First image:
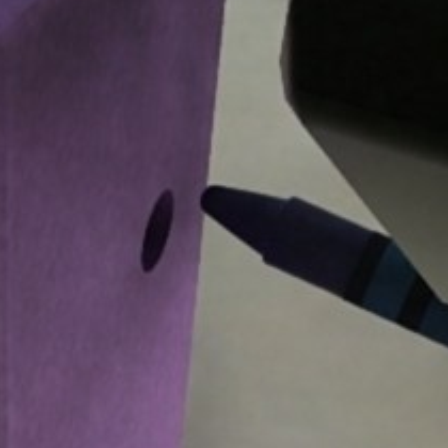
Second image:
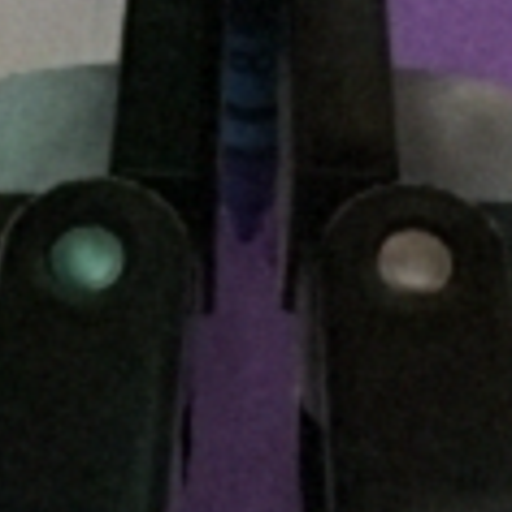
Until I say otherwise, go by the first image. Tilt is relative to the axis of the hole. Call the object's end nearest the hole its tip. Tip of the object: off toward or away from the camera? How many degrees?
Toward, 3°
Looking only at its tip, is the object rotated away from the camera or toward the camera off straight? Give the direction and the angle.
Toward the camera, 3°
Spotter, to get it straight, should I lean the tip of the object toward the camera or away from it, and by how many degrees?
Away from the camera, 3°
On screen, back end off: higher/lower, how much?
Lower, 9°
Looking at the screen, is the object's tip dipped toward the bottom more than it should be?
No
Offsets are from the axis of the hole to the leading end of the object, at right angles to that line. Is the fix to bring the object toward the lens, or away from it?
Toward the lens, 3.7 mm.
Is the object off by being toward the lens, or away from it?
Away from the lens, 3.7 mm.
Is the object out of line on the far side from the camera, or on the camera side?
On the far side from the camera, 3.7 mm.
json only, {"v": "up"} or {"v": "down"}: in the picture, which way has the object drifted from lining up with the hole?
{"v": "up"}
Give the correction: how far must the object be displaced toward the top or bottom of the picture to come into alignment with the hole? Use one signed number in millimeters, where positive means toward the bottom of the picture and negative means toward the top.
+4.9 mm
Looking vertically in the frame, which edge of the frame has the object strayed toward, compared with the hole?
The top edge
